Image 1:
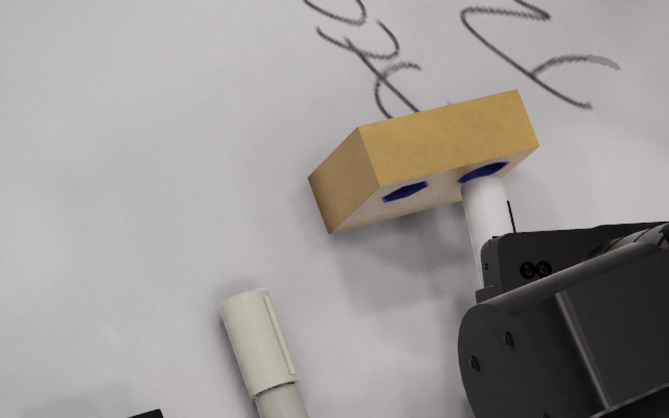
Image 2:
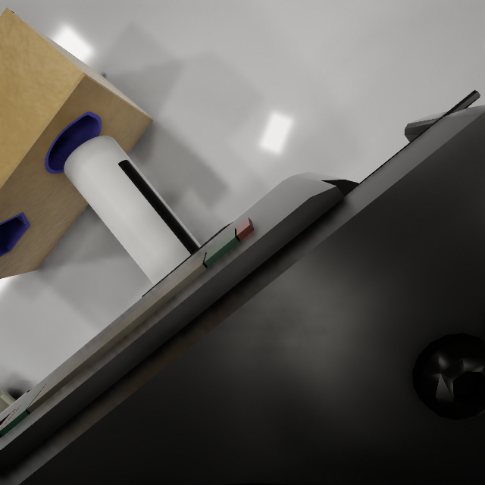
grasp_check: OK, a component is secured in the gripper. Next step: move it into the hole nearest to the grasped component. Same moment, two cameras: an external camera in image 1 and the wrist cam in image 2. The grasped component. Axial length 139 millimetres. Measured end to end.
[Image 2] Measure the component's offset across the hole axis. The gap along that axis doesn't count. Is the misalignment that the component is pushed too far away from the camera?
Yes
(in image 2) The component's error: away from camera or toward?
Away from the camera.
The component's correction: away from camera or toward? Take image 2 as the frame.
Toward the camera.
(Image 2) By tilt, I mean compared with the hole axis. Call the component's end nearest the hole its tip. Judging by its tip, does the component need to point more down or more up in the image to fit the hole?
down
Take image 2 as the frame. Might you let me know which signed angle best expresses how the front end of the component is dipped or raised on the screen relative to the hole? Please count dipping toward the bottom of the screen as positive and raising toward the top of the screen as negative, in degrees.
-10°
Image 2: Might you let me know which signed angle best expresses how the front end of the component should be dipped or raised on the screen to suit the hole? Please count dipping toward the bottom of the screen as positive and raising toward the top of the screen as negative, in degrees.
+10°
